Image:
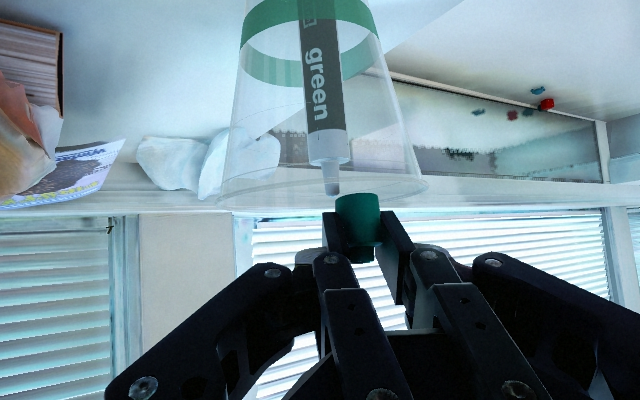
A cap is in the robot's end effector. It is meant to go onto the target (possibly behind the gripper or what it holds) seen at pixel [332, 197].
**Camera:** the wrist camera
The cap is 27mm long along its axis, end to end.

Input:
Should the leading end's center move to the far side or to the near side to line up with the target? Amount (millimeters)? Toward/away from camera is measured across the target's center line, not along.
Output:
Hard to tell from this view: somewhere between 9 mm to the near side and 5 mm to the far side. A closer look or another angle would help.
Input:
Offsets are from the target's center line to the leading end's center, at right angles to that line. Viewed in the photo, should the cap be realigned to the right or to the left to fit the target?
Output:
Left
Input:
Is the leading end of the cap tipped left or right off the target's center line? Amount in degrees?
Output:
right, 1°
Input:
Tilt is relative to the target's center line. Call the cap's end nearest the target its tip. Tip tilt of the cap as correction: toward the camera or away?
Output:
As correction, the tip should be tilted 9° toward the camera.
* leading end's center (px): (356, 197)
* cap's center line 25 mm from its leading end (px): (361, 257)
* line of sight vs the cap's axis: 74°
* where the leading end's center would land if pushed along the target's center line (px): (355, 194)
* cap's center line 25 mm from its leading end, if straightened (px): (361, 257)
